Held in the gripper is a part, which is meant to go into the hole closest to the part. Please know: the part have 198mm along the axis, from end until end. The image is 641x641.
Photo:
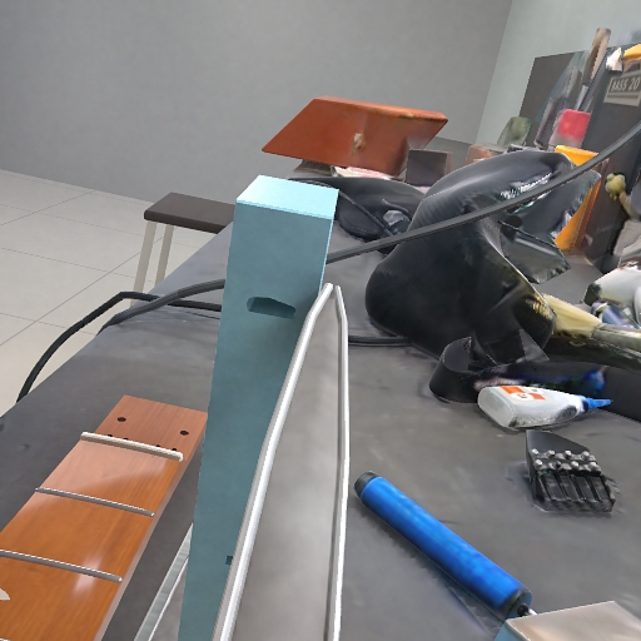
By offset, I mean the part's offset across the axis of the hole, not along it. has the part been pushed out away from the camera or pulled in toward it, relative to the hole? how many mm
pulled in toward the camera, 6.4 mm

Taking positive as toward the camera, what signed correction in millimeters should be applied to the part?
-6.4 mm

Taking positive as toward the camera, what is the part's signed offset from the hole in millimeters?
+6.4 mm

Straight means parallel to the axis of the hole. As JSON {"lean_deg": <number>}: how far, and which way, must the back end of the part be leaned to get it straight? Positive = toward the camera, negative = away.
{"lean_deg": 9}

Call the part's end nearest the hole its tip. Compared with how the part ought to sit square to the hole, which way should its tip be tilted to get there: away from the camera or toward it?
Away from the camera

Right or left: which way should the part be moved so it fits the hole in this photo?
left
